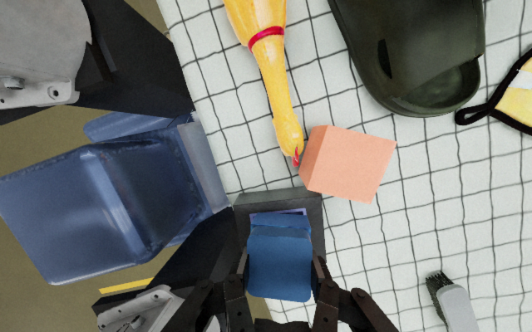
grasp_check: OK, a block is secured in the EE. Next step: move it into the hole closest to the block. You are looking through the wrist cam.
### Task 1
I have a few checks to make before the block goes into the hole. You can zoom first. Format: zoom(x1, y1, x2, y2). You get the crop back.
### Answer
zoom(190, 170, 320, 300)
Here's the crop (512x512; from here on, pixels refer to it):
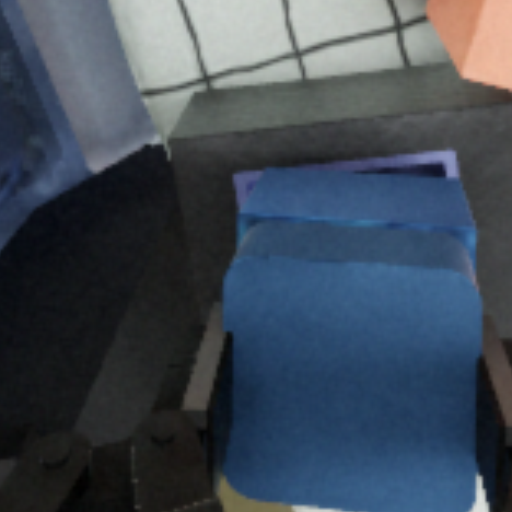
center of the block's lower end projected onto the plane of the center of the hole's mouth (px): (357, 249)
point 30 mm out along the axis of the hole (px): (359, 326)
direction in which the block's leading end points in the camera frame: [0.14, -0.04, 0.99]
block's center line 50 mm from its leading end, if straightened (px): (366, 399)
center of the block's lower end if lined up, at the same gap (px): (357, 280)
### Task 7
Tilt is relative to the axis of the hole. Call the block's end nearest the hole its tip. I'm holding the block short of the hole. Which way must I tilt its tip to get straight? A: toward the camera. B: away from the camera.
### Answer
A
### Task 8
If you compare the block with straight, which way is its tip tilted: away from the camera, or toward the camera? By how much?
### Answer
Away from the camera, 10 degrees
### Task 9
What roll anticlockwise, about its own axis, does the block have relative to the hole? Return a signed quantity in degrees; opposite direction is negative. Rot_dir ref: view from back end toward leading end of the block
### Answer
-8
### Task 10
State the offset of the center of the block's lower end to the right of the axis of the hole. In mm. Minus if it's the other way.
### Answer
1
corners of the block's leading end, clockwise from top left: (264, 166), (460, 178), (456, 372), (262, 353)
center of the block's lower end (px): (358, 268)
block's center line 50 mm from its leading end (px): (349, 366)
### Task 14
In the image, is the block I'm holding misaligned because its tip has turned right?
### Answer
Yes
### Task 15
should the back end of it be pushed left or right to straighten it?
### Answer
right
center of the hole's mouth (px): (356, 261)
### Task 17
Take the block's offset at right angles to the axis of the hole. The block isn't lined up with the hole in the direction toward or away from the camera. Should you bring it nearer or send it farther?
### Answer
Farther
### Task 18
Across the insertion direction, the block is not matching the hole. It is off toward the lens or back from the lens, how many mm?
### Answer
Toward the lens, 4 mm.
